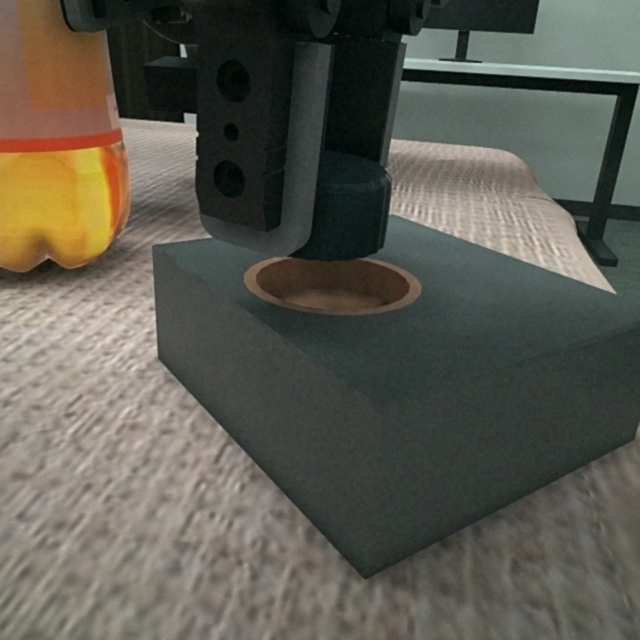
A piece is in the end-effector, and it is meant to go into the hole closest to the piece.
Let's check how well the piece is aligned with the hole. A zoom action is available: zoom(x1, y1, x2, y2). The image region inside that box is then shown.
zoom(140, 150, 480, 490)
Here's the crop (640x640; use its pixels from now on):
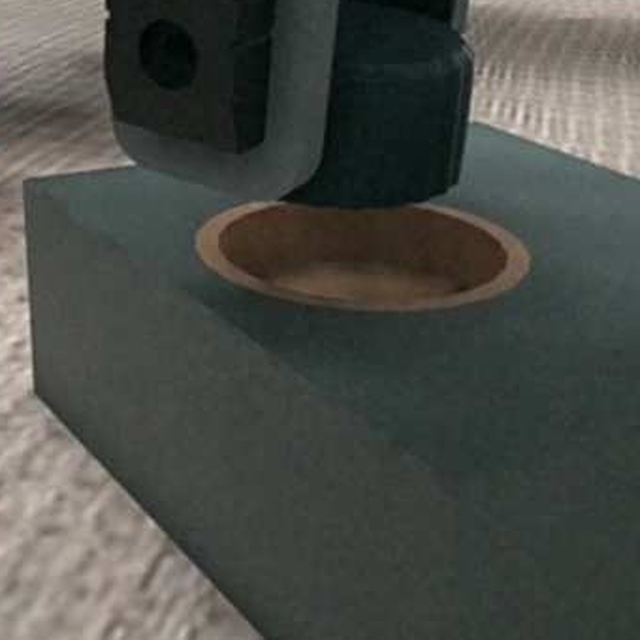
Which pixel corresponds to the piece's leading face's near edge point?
[321, 208]
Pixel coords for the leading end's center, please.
[326, 157]
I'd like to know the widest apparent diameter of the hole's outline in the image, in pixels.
290
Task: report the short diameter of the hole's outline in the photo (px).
100
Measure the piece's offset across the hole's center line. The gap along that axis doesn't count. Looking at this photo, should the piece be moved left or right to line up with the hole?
It should be moved right.
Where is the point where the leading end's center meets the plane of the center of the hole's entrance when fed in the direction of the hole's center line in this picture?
[321, 253]
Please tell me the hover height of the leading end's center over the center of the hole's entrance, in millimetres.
12.0
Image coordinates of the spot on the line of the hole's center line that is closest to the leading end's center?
[369, 150]
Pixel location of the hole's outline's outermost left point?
[218, 236]
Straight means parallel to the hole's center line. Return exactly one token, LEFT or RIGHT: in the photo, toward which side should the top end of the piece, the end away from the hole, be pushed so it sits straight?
LEFT
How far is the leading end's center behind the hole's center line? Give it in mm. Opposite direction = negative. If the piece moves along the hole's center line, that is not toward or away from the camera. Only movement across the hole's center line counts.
-3.8
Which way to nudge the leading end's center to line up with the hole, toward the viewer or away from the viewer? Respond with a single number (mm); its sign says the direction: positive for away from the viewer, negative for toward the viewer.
3.8
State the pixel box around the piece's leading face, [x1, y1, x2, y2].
[191, 113, 461, 210]
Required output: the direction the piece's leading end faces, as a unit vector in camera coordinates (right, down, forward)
[-0.09, 0.88, 0.46]
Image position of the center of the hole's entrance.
[362, 244]
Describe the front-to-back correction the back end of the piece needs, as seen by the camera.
Leaning away from the camera
